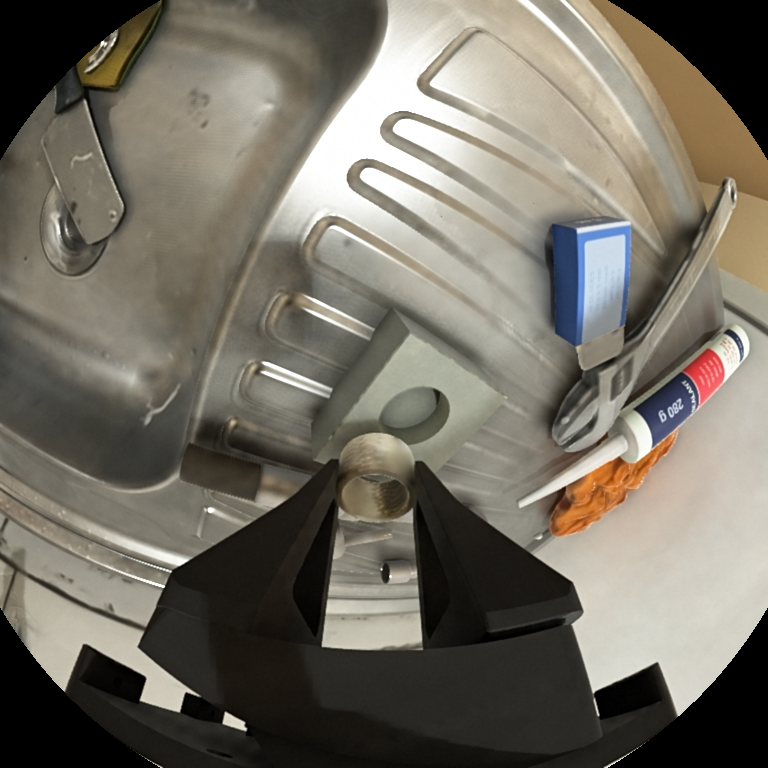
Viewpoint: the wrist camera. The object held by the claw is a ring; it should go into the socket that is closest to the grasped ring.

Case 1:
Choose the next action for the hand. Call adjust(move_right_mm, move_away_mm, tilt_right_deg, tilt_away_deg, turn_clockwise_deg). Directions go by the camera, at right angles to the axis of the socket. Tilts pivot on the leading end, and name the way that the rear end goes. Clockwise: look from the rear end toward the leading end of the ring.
adjust(20.8, -4.7, 11, 9, 0)
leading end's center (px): (377, 461)
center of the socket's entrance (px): (415, 417)
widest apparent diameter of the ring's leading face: 73 px
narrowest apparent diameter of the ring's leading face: 54 px
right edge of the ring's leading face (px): (412, 453)
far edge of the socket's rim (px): (422, 442)
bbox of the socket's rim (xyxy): [378, 386, 449, 445]
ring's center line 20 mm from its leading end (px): (375, 498)
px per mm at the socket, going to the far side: 1.7
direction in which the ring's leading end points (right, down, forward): [0.01, -0.46, 0.89]
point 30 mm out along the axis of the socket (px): (439, 470)
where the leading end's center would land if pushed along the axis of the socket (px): (371, 442)
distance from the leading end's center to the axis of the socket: 21.3 mm
